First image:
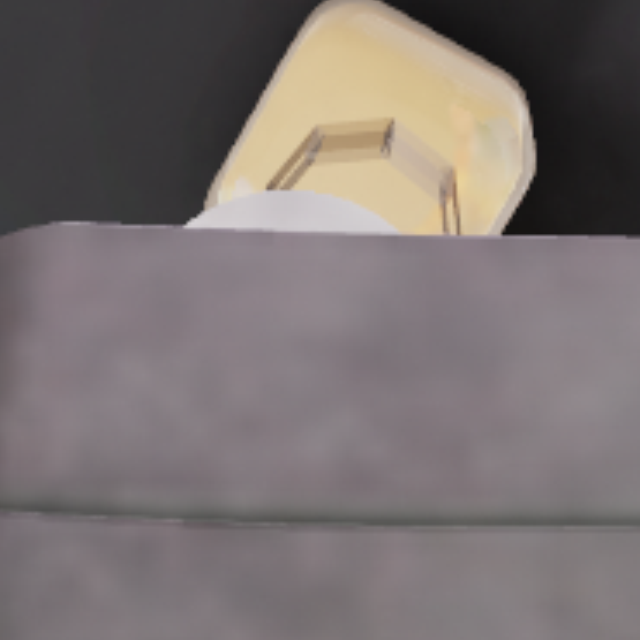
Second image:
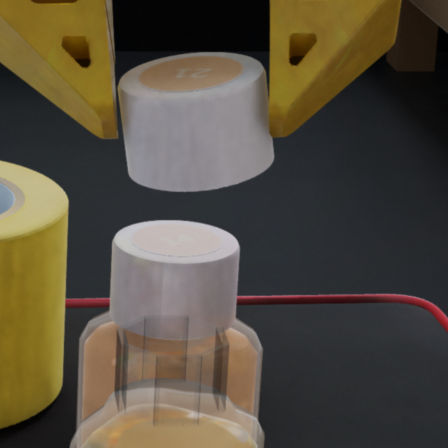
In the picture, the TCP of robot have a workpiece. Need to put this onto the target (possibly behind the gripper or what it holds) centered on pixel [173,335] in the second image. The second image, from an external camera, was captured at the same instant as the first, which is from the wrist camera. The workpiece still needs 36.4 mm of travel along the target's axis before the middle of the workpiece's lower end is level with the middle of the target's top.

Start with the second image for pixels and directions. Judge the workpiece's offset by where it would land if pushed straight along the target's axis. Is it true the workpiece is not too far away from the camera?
Yes

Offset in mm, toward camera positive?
1.0 mm

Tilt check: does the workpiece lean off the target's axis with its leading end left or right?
right

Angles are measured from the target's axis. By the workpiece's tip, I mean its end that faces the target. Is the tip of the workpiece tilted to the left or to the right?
The tip is tilted to the right.

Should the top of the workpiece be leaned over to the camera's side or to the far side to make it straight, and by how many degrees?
To the far side, 3 degrees.

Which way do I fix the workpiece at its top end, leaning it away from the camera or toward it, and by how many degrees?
Away from the camera, 3°

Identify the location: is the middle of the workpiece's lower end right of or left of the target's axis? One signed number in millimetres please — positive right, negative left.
3.8

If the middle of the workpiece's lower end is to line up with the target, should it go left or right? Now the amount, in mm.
3.8 mm left
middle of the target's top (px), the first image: x=356, y=246
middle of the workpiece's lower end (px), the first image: x=287, y=346
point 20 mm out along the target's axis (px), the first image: x=343, y=302
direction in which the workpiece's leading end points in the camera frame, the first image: [-0.12, -0.06, 0.99]
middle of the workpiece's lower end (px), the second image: x=201, y=165
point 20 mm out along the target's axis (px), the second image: x=177, y=242
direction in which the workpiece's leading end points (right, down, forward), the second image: [0.09, 0.92, 0.38]
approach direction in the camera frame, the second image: [-0.06, 0.94, 0.34]
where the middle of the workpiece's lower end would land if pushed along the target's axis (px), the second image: x=191, y=338
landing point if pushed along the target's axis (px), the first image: x=322, y=235
